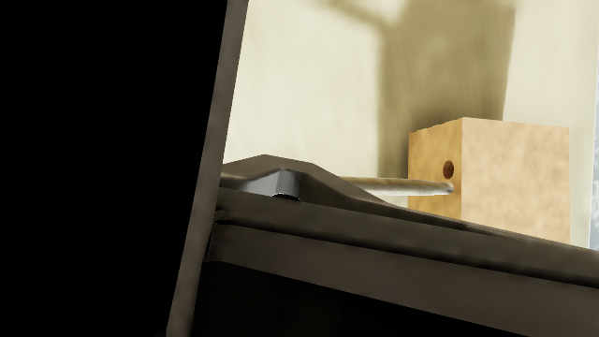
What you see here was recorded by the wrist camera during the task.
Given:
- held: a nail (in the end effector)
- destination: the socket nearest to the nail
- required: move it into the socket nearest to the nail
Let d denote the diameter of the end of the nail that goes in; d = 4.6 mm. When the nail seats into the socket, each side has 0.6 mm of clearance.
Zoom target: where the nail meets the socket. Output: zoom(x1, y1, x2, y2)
zoom(340, 110, 500, 270)
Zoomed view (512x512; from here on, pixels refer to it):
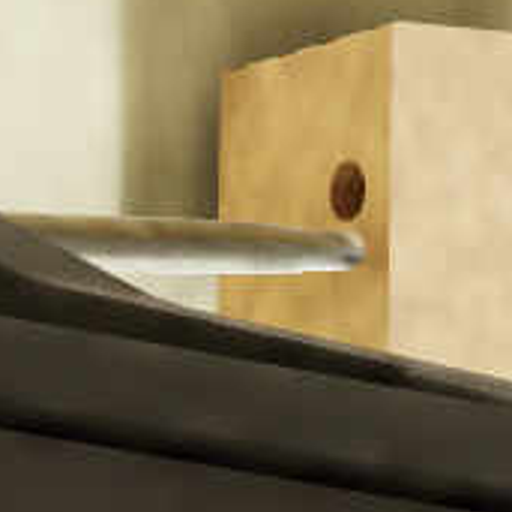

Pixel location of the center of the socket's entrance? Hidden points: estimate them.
[347, 191]

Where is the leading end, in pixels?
[352, 251]

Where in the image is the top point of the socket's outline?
[349, 160]

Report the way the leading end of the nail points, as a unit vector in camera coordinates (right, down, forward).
[0.90, 0.04, 0.42]

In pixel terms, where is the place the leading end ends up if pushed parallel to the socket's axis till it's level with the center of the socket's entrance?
[359, 251]

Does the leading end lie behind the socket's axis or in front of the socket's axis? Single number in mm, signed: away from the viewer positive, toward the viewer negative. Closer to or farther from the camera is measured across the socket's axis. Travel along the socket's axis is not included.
-2.6

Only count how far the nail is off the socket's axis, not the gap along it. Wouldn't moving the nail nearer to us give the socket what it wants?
No

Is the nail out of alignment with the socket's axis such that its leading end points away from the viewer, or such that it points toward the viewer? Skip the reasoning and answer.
Away

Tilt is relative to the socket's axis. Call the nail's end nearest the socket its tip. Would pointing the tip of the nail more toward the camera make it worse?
No

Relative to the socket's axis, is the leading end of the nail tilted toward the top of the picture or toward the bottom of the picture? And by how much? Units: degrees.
Up, 1°

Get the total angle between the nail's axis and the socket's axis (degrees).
10°
